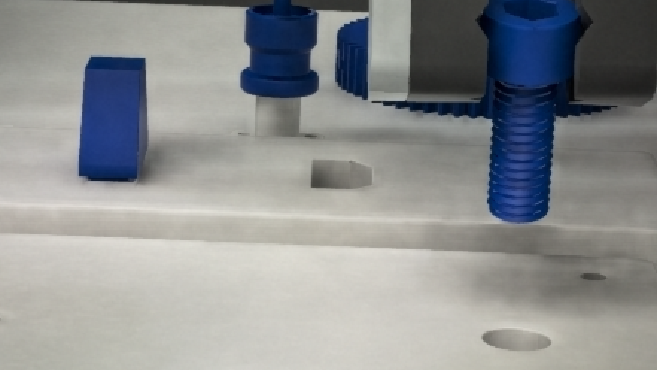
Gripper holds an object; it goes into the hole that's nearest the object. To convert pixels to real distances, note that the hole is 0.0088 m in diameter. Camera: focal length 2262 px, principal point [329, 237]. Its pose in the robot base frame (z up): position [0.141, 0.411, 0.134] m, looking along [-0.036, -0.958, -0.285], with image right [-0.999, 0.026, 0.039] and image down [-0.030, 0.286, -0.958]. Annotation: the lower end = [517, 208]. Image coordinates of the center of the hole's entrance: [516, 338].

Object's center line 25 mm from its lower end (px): [529, 32]
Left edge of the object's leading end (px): [486, 206]
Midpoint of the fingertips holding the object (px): [526, 109]
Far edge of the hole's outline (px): [517, 327]

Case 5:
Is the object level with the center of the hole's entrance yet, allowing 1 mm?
No
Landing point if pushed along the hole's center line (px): [510, 326]
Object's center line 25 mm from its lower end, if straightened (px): [530, 20]

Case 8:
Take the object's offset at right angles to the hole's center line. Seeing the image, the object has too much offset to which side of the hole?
The left

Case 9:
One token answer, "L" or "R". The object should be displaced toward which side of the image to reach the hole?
R

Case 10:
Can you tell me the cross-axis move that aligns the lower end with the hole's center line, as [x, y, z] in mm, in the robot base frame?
[-0.4, 4.8, 0.0]

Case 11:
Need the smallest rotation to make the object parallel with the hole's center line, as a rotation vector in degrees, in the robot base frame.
[11, -1, 0]

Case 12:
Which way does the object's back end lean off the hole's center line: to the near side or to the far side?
Near side

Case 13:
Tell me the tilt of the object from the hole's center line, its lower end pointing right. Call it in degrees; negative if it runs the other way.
0

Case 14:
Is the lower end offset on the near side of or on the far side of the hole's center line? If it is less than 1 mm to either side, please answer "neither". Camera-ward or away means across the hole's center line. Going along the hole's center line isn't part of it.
Far side

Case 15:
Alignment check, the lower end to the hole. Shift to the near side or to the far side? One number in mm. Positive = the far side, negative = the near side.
-4.7
